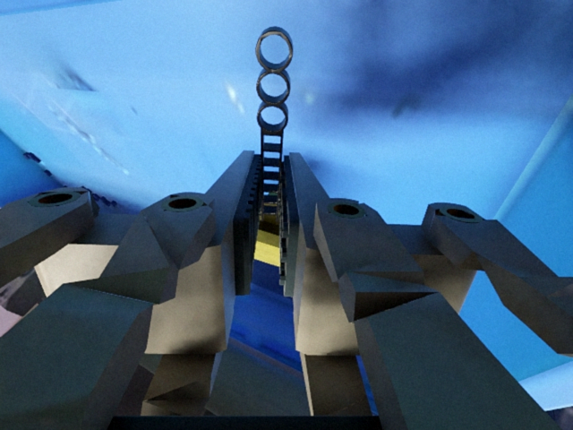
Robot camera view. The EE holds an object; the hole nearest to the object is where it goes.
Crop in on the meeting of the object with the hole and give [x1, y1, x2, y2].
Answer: [220, 160, 320, 260]
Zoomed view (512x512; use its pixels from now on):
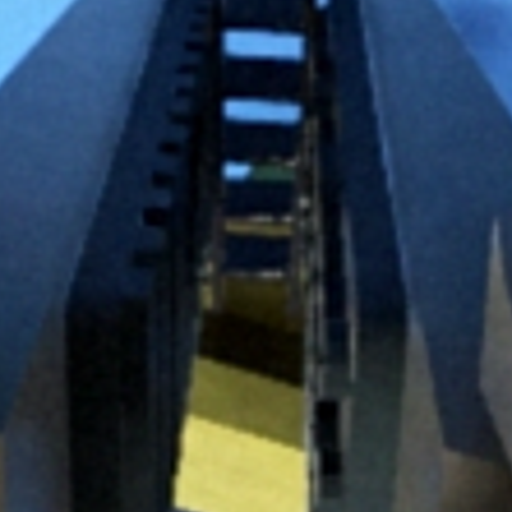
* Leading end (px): (255, 294)
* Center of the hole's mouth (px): (252, 313)
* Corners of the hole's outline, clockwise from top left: (200, 239), (340, 282), (305, 391), (161, 346)
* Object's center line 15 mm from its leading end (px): (259, 158)
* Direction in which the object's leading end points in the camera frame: [-0.06, 0.70, 0.71]
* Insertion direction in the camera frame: [-0.06, 0.34, 0.94]
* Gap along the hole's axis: 3.6 mm
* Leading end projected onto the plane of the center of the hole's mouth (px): (255, 308)
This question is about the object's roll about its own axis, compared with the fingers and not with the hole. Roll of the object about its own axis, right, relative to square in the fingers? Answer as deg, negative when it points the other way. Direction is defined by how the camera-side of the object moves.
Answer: -2
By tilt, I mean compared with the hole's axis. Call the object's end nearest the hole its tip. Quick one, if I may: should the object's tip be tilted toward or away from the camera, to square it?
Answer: Away
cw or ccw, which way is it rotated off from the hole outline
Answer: ccw
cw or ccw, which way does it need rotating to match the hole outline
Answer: cw
